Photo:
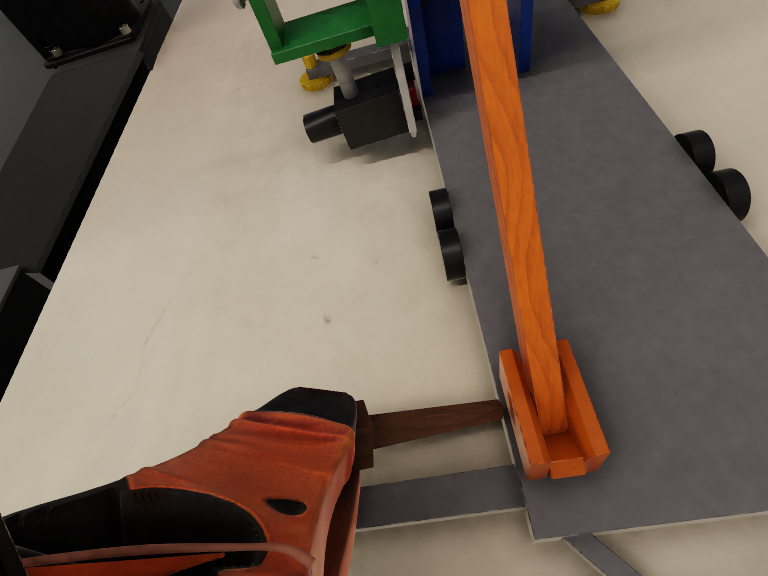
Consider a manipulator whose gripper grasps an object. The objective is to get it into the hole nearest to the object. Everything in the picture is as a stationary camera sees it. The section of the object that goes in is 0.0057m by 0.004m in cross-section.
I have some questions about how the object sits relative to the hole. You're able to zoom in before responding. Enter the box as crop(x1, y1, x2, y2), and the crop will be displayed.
crop(410, 330, 550, 470)
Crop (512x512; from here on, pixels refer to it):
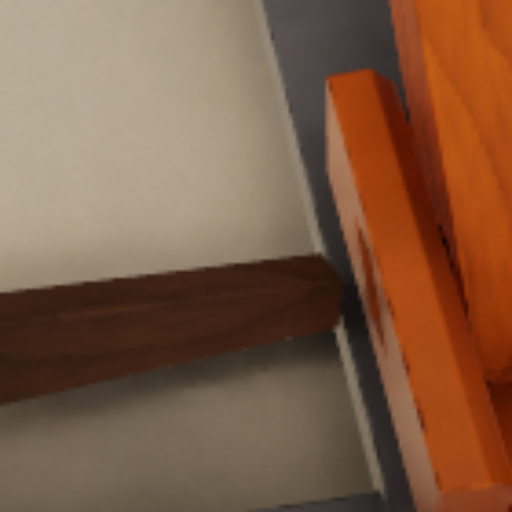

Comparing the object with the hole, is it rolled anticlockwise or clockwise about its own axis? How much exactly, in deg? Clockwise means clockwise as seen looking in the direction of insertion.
clockwise, 7 degrees

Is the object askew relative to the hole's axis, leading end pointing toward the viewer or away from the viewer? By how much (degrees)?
away, 21 degrees

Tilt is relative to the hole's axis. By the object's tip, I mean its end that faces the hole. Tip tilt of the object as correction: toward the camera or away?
As correction, the tip should be tilted 21° toward the camera.

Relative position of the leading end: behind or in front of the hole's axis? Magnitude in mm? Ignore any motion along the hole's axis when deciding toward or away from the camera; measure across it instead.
Can't tell exactly from this view: probably between 7 mm in front and 8 mm behind. I'd look again from closer, or from another side.

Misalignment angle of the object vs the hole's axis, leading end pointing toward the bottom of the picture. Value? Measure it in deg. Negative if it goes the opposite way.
0

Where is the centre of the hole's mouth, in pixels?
[372, 286]

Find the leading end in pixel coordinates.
[331, 289]

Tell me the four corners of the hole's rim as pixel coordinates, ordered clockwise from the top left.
[356, 223], [369, 255], [388, 350], [374, 315]

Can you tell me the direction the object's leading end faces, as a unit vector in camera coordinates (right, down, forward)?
[0.97, -0.10, 0.22]

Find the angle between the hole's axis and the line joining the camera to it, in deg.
85 degrees

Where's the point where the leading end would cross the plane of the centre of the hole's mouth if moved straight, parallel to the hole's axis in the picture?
[371, 282]

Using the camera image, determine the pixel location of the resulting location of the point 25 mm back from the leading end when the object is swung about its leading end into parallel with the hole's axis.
[29, 344]
